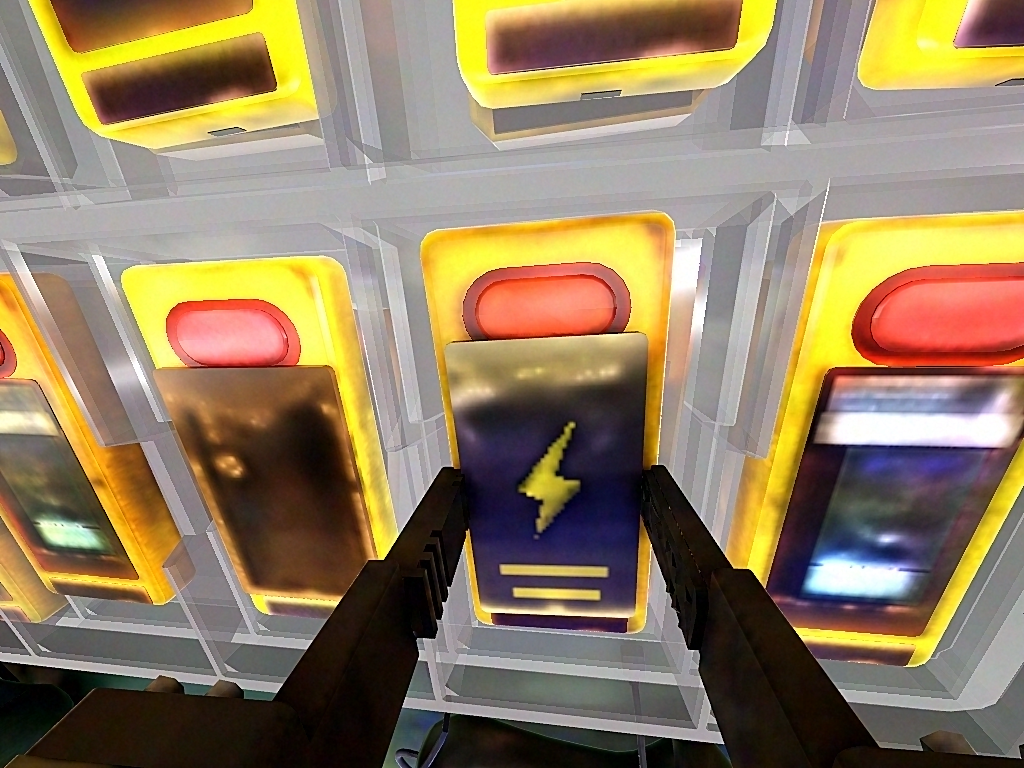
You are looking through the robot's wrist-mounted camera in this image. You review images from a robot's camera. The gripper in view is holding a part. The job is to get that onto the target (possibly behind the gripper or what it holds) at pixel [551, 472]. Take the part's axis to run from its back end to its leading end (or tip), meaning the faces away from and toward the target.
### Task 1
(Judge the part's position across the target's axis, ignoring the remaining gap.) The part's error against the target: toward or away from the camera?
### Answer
Away
